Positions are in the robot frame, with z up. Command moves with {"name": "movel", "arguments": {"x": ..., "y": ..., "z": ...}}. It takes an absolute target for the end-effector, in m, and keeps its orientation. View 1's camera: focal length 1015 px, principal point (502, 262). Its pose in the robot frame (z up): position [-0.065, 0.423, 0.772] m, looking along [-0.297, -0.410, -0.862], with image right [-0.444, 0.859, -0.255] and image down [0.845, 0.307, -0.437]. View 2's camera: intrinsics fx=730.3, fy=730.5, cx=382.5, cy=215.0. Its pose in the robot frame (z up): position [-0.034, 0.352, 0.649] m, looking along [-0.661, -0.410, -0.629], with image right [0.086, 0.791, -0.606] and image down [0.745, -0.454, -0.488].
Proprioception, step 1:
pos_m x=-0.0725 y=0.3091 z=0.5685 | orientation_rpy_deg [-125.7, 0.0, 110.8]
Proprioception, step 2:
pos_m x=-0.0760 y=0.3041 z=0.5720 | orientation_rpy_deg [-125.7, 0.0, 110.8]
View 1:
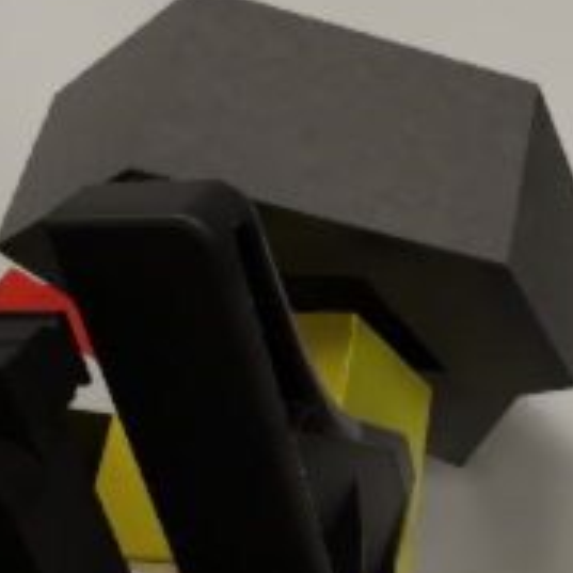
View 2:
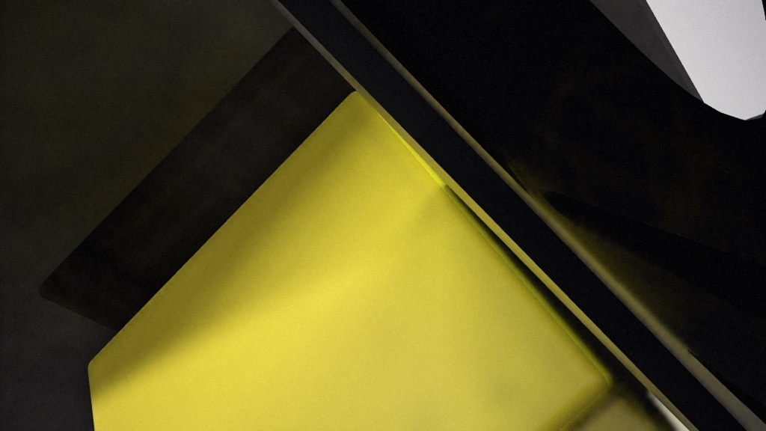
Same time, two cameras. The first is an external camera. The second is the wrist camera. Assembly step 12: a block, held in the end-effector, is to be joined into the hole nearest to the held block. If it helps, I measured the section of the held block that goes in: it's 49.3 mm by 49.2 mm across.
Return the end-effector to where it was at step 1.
{"name": "movel", "arguments": {"x": -0.0725, "y": 0.3091, "z": 0.5685}}
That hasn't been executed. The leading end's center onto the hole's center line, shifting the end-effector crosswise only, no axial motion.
{"name": "movel", "arguments": {"x": -0.0771, "y": 0.3076, "z": 0.5796}}
